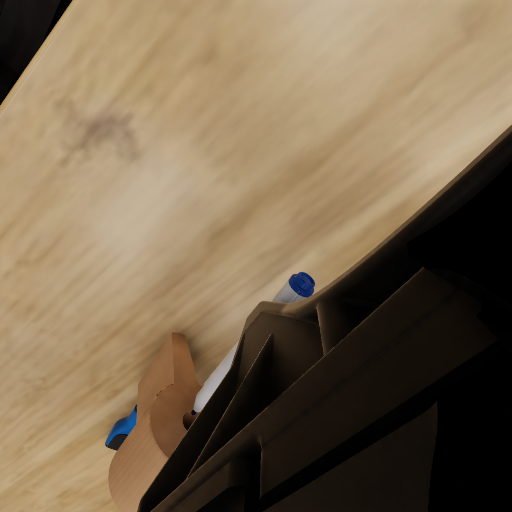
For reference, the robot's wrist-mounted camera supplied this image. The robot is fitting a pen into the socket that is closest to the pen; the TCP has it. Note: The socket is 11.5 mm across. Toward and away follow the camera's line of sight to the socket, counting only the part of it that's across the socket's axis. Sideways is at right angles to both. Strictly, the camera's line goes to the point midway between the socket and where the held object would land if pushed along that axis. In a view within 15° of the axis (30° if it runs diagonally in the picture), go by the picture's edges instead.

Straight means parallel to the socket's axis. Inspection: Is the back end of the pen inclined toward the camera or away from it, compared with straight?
The back end is inclined 4° toward the camera.
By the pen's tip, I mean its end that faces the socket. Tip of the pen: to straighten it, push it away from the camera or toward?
Toward
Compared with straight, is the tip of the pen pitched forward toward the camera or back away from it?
The tip is pitched back away from the camera.
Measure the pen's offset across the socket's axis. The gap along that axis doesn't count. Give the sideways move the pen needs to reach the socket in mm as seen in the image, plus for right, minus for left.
+2.9 mm
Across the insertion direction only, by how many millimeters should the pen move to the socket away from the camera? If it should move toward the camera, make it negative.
-2.6 mm
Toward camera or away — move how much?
2.6 mm toward the camera.
